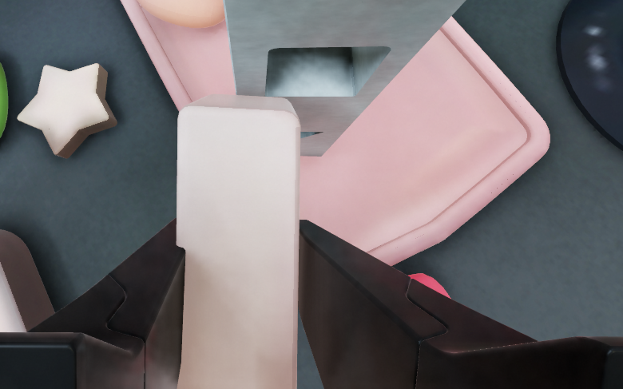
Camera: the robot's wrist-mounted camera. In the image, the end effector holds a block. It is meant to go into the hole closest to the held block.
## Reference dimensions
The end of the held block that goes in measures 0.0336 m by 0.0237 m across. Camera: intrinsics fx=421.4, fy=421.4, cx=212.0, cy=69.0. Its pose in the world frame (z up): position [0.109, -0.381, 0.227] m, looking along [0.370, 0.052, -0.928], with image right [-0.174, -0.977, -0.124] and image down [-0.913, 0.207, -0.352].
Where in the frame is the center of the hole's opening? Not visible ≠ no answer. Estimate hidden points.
(318, 75)

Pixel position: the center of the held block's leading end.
(242, 99)

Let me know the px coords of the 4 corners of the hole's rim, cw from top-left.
(268, 47), (393, 46), (355, 97), (264, 96)

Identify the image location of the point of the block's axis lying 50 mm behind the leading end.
(237, 319)

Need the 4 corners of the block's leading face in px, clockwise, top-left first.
(176, 104), (204, 92), (290, 95), (297, 109)

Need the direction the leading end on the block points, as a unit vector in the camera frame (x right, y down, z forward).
[0.02, -1.00, -0.02]

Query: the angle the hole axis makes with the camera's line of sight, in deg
70 degrees

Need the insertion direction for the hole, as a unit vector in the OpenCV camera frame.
[0.03, -0.94, 0.35]

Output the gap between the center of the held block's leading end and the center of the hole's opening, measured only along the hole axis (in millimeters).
7.8 mm

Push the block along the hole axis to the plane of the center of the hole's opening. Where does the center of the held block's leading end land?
(243, 66)

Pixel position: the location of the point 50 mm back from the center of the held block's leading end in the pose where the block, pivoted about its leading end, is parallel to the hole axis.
(240, 362)

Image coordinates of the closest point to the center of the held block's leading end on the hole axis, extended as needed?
(320, 107)

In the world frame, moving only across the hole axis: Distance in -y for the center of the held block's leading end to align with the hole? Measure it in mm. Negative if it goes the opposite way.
17.2

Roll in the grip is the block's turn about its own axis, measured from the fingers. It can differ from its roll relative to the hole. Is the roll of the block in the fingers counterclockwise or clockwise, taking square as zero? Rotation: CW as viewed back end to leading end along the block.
Counterclockwise

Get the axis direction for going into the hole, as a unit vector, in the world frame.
[0.98, -0.21, 0.00]

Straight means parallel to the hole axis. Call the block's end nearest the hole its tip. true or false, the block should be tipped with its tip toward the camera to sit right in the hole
false

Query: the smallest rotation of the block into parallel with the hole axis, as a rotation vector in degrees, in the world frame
[5, 21, 2]

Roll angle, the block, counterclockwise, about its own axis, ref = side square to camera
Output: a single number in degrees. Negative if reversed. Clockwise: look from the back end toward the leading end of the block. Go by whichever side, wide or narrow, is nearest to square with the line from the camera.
4

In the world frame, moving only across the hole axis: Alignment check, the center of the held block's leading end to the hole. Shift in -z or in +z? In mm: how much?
-z, 6.7 mm

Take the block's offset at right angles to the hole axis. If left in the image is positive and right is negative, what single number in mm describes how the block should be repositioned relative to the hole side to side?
-17.4 mm

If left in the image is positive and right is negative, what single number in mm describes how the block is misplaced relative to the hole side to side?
+17.4 mm

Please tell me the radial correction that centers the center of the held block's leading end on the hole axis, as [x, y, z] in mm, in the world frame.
[-3.7, -17.2, -6.7]

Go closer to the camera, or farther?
Farther.

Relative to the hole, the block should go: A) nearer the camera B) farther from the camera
B

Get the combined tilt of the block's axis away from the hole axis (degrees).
22 degrees
